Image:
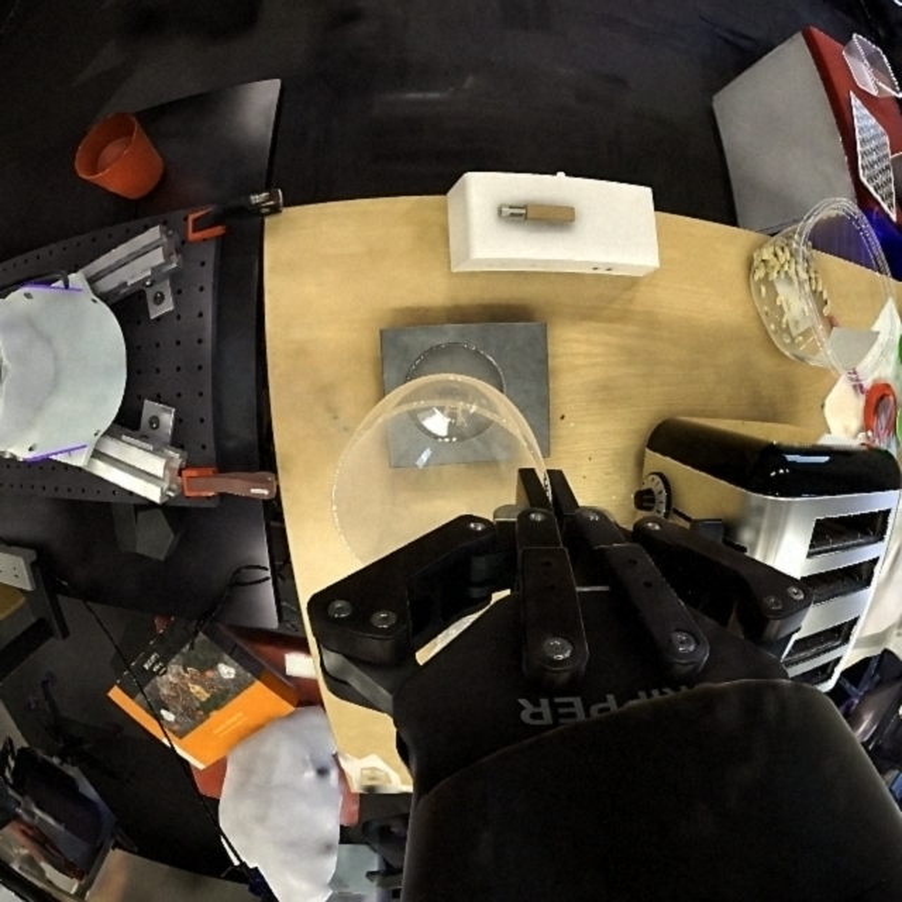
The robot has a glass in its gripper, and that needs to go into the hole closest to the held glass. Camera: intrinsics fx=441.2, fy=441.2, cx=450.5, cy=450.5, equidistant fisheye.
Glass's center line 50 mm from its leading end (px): (453, 407)
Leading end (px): (455, 393)
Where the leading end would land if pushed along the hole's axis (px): (454, 392)
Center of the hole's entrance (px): (454, 392)

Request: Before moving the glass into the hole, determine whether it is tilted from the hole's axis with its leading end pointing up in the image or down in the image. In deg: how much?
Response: Up, 7°
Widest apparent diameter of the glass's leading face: 100 px
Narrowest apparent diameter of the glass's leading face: 97 px
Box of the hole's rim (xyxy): [404, 342, 503, 442]
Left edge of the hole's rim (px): (403, 393)

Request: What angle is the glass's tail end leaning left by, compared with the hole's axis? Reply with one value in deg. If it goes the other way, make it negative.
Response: 7

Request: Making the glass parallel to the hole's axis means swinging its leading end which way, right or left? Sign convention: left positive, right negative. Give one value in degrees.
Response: 7
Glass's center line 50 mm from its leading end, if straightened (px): (461, 398)
